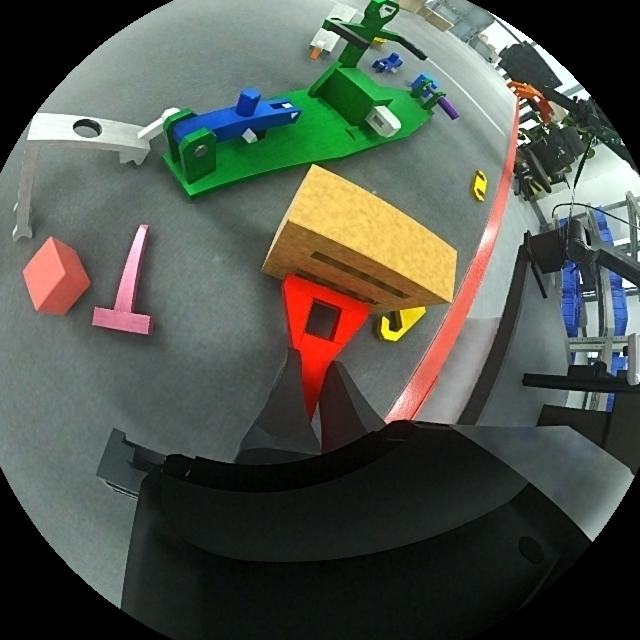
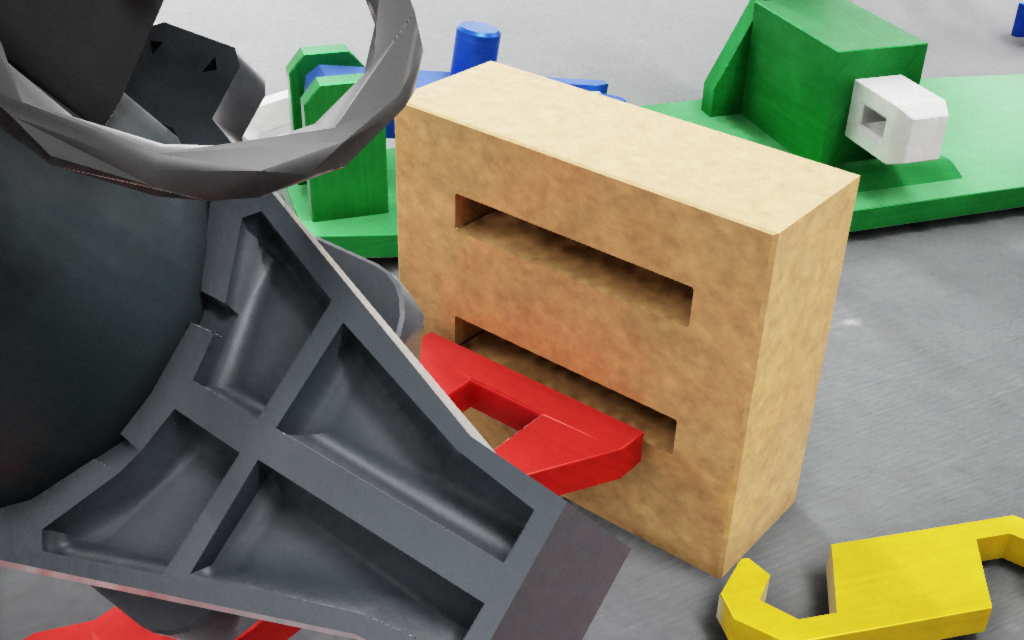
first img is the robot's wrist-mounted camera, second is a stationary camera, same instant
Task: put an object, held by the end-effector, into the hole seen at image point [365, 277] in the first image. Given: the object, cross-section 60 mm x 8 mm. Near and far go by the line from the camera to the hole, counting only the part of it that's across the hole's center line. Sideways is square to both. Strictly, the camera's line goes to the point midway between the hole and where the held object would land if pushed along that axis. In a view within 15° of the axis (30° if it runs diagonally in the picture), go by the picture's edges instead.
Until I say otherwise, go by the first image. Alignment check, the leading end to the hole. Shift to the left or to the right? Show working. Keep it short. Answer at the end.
Leading end at (329, 290), hole at (365, 277)
Gap along the axis ≈ 3.4 mm
Pushed straight in, it lands at (331, 286)
Its miss has a component of 30.4 px to the left
Scale that way ≈ 1.71 px/mm
Offset = 30.4 / 1.71 = 17.8 mm
Final answer: right
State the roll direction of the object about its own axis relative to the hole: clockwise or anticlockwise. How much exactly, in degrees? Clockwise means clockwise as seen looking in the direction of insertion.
anticlockwise, 1°
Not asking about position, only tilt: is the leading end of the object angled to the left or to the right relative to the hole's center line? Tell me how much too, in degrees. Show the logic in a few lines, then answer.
Leading end at (329, 290)
50 mm back along its center line: (307, 366)
If it were straight, that would be at (307, 366)
The difference has a component of 0.6 px to the right
At about 1.63 px/mm, that's 0.6 / 1.63 = 0.4 mm
Its back end leans asin(0.4 / 50) = 0° that way
Final answer: 0°
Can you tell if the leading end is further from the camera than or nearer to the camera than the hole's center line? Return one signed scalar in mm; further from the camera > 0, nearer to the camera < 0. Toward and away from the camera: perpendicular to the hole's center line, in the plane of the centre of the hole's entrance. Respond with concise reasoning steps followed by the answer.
The first image: leading end at (329, 290), hole at (365, 277)
The second image: leading end at (530, 392), hole at (565, 256)
Let g be the gap along the axis, d the offset away from the first image's camera, and s the offset to the right in the first image
s ≈ -17.8 mm
In the first image it looks 14.0 mm out along the axis: 0.93 g + 0.37 d + 0.03 s = 14.0
In the second image it looks 22.1 mm across the axis (down is positive): 0.93 d + 0.36 s = 22.1
Solving: g = 3.4 mm, d = 30.7 mm
Final answer: +30.7
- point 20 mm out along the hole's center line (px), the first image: (356, 313)
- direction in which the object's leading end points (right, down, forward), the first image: [0.27, -0.95, 0.16]
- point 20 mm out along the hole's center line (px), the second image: (503, 293)
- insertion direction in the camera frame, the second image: [0.63, -0.39, 0.66]
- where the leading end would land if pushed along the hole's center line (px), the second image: (540, 386)
